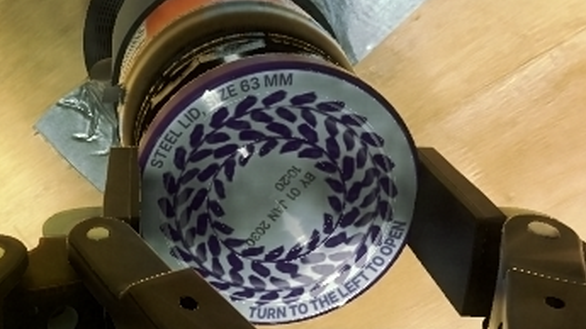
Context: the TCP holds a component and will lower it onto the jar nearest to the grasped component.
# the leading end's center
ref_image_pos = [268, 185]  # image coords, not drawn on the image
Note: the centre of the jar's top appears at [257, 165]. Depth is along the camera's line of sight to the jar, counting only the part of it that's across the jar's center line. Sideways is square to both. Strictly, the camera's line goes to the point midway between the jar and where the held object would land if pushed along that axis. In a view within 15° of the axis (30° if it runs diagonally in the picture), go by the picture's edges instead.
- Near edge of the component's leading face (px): [217, 65]
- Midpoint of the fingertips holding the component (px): [262, 174]
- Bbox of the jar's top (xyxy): [137, 47, 379, 269]
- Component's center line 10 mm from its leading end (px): [277, 204]
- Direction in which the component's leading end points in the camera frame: [-0.01, -0.32, 0.95]
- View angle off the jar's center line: 25°
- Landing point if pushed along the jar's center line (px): [264, 176]
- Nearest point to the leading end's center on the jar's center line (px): [261, 174]

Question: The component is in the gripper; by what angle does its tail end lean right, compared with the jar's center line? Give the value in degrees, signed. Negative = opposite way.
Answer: 1

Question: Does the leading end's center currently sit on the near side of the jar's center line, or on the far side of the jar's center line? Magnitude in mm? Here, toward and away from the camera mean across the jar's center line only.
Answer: Far side, 3.5 mm
